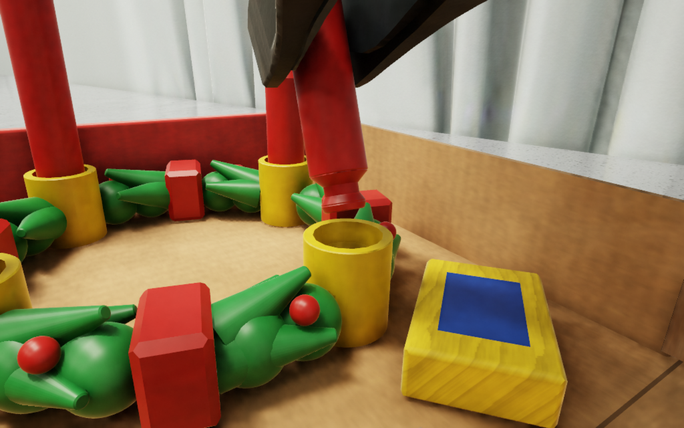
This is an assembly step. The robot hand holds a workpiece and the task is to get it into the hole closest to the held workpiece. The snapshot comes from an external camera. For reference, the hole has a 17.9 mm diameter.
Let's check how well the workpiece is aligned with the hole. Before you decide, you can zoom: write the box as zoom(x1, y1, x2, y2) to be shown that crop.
zoom(200, 20, 470, 290)
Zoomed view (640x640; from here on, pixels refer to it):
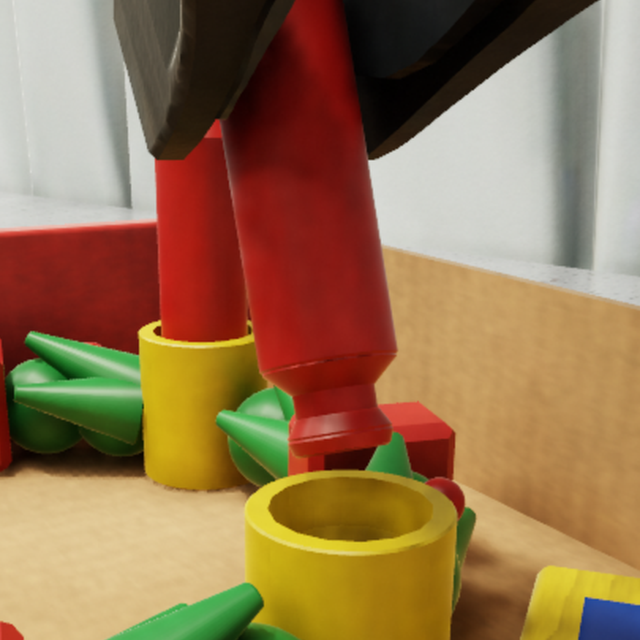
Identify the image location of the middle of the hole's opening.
(350, 506)
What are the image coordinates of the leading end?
(342, 451)
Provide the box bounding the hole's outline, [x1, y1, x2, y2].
[268, 477, 432, 541]
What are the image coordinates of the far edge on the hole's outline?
(351, 476)
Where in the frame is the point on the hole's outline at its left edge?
(268, 504)
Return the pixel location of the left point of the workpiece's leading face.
(290, 459)
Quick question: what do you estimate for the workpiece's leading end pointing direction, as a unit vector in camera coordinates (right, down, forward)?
[0.16, 0.99, 0.02]
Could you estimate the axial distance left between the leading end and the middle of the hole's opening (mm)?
5.3 mm
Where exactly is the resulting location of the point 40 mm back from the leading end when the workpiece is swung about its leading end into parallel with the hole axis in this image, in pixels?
(351, 79)
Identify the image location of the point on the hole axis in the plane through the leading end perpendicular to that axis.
(352, 463)
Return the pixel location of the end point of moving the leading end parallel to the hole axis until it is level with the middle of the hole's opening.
(341, 494)
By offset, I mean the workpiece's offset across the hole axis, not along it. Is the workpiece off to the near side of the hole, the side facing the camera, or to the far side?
far
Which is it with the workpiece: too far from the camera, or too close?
Too far from the camera, 3.8 mm.
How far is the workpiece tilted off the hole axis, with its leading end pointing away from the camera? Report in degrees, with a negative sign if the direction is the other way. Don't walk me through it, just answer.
-19.1
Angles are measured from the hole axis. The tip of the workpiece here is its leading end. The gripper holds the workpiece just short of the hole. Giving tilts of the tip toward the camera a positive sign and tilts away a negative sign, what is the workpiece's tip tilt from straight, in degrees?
+19.1°
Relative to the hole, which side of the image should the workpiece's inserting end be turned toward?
Left
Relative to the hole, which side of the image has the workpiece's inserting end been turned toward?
Right
